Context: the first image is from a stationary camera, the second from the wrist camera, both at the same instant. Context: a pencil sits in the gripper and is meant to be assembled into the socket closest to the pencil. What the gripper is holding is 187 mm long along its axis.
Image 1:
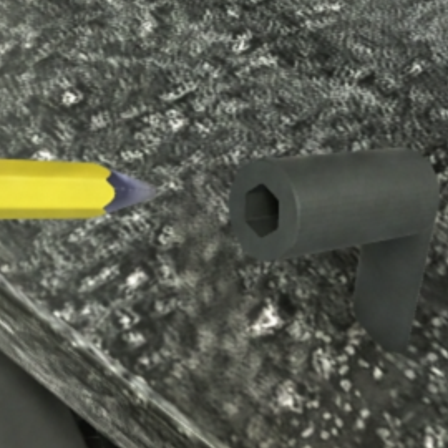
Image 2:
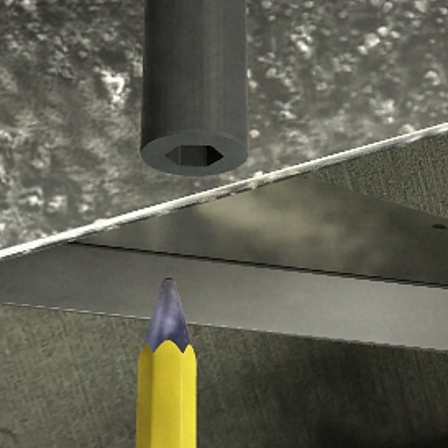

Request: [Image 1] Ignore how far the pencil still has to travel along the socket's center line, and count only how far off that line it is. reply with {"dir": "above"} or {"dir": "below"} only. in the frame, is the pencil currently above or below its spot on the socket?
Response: {"dir": "above"}
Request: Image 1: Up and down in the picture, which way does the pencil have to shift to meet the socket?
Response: Down
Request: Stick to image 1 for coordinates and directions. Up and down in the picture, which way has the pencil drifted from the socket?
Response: Up
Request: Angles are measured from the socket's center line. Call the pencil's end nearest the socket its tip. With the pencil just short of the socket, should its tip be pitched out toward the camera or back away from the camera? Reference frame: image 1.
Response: Out toward the camera
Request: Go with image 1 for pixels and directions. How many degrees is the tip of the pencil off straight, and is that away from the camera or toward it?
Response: 4.7°, away from the camera
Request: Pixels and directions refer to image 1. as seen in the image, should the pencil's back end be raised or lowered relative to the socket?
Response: it should be lowered.
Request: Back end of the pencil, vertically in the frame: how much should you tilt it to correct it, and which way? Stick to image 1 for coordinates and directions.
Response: 5.4°, down
